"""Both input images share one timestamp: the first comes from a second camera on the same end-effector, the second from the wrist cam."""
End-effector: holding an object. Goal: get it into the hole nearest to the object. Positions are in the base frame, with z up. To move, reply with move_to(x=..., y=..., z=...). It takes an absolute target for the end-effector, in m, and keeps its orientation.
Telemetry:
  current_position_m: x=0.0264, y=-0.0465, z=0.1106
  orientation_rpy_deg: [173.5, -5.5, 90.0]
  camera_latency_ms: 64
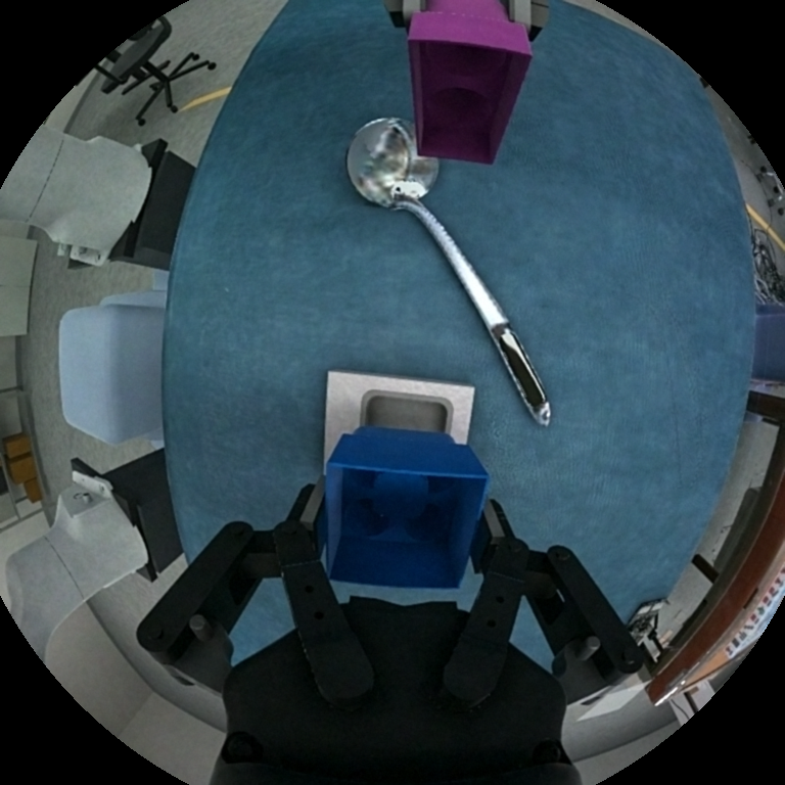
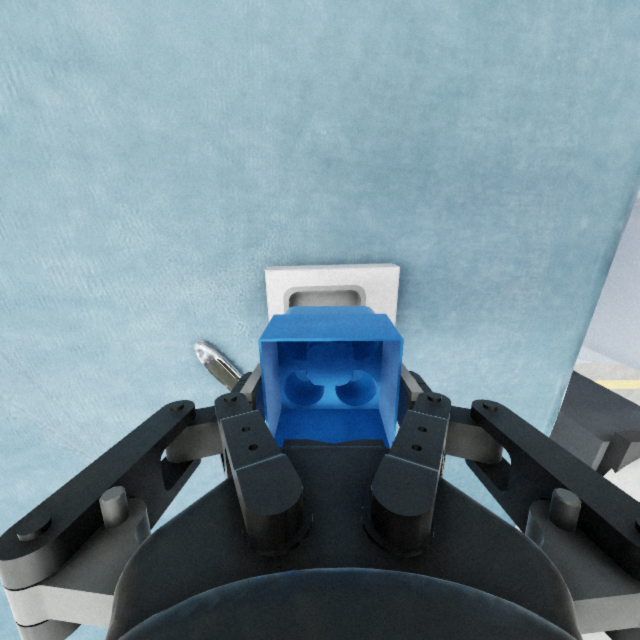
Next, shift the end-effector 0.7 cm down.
move_to(x=0.0264, y=-0.0465, z=0.1036)
